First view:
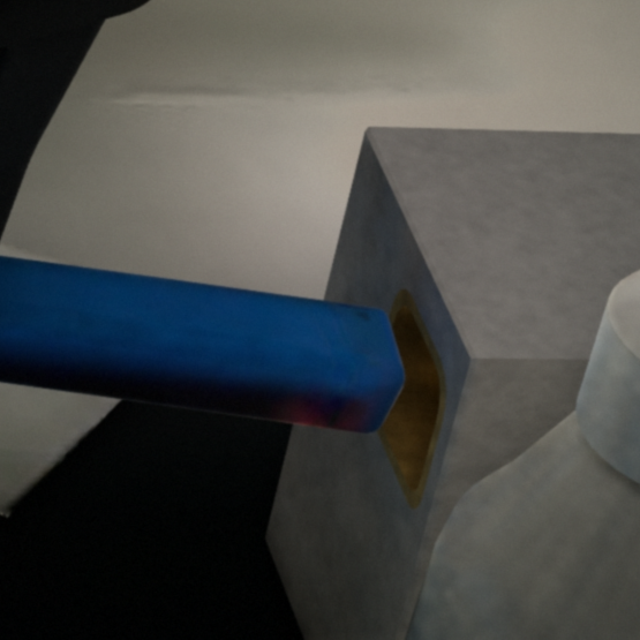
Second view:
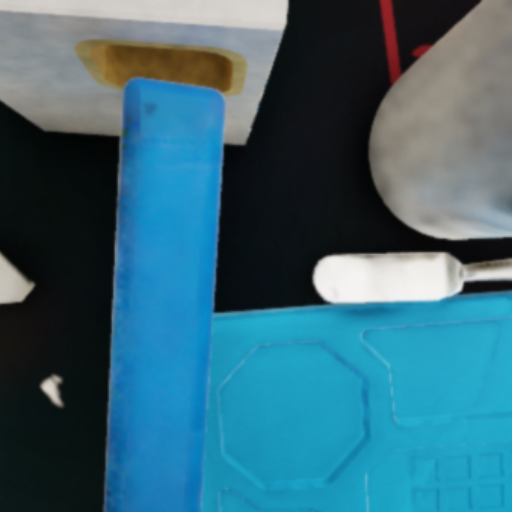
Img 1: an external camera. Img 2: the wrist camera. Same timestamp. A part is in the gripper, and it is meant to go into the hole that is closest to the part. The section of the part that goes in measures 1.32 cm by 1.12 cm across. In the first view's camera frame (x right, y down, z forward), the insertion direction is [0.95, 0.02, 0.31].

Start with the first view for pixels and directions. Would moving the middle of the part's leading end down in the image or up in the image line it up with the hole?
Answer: down
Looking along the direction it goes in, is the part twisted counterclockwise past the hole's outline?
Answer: No.
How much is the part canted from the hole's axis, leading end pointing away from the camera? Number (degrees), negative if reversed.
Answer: 7
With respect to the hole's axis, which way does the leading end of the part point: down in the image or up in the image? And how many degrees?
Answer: down, 7 deg
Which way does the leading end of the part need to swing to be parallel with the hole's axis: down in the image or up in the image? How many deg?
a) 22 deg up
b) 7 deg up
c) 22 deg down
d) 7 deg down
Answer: b
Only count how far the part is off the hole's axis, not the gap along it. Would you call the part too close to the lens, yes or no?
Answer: Yes
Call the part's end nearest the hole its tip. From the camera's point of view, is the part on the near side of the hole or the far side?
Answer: The near side.
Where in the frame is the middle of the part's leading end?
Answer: (387, 371)
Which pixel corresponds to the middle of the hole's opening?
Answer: (408, 395)
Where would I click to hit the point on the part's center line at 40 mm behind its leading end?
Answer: (78, 328)
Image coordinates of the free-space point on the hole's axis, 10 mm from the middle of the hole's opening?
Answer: (329, 395)
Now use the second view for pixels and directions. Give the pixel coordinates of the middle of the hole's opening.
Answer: (164, 71)
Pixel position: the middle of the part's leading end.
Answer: (173, 93)
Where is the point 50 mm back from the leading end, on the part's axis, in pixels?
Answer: (153, 477)
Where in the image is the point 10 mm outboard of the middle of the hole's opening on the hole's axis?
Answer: (160, 144)
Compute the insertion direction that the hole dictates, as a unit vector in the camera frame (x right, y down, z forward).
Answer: [0.07, -0.99, -0.11]
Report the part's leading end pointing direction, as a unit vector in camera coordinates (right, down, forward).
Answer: [0.05, -1.00, 0.05]
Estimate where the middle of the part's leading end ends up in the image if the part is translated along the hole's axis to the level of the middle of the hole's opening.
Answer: (176, 59)
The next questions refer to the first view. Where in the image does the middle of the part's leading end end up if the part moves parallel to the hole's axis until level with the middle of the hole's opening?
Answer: (421, 372)
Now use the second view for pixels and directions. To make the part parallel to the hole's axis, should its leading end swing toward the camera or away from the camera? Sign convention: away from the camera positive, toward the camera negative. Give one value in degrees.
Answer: -9
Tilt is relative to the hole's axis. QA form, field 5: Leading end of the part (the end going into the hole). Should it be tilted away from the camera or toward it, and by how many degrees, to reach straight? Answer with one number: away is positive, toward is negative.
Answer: -9°
